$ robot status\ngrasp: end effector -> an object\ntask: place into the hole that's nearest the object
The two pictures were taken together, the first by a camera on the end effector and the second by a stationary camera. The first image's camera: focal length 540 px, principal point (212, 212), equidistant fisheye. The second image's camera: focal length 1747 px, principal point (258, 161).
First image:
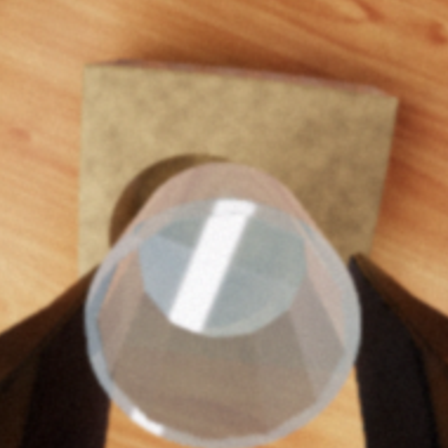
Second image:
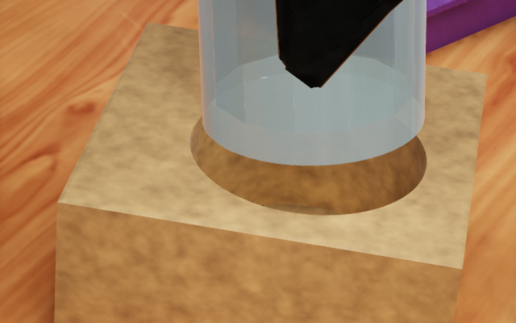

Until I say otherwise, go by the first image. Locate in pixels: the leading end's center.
(222, 253)
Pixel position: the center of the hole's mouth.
(199, 245)
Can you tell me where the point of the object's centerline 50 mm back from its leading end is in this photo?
(222, 310)
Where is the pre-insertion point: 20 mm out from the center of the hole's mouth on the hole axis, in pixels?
(190, 269)
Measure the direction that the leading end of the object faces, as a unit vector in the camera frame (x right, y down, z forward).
[0.02, -0.20, 0.98]
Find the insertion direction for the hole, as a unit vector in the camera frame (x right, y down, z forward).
[0.11, -0.31, 0.95]
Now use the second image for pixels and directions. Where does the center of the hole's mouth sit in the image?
(308, 148)
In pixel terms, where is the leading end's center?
(313, 116)
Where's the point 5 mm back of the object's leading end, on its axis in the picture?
(313, 99)
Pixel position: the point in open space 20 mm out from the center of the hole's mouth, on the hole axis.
(316, 83)
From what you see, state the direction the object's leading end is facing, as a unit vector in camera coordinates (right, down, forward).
[0.03, 0.90, 0.44]
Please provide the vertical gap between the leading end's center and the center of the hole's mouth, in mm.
5 mm
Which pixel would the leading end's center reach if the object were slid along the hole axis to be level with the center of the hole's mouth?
(311, 132)
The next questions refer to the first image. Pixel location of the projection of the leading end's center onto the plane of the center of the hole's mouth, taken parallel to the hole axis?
(224, 247)
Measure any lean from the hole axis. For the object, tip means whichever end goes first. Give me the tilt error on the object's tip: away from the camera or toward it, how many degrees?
Away from the camera, 8°
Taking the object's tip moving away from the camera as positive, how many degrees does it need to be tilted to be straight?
-8°
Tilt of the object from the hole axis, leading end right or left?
Left
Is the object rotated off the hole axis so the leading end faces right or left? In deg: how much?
Left, 3 degrees
